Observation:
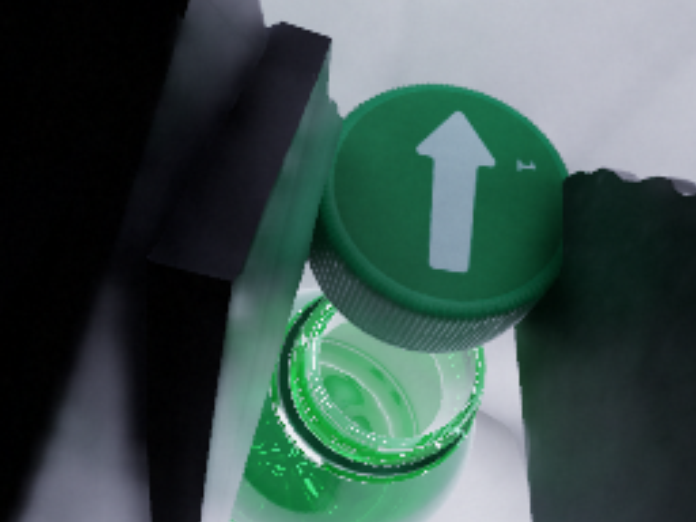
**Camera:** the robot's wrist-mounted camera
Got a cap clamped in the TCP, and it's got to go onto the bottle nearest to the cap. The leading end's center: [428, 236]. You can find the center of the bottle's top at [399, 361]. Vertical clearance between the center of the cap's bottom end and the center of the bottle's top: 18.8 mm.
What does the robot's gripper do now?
Swing the cap's tail end 4° down in the image, pivoting on its leading end. Shift the cap 0.0115 m down in the image. Then push it straight on.
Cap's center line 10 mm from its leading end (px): [448, 199]
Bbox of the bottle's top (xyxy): [307, 277, 486, 448]
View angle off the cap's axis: 28°
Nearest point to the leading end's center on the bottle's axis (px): [434, 328]
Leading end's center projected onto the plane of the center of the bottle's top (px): [394, 282]
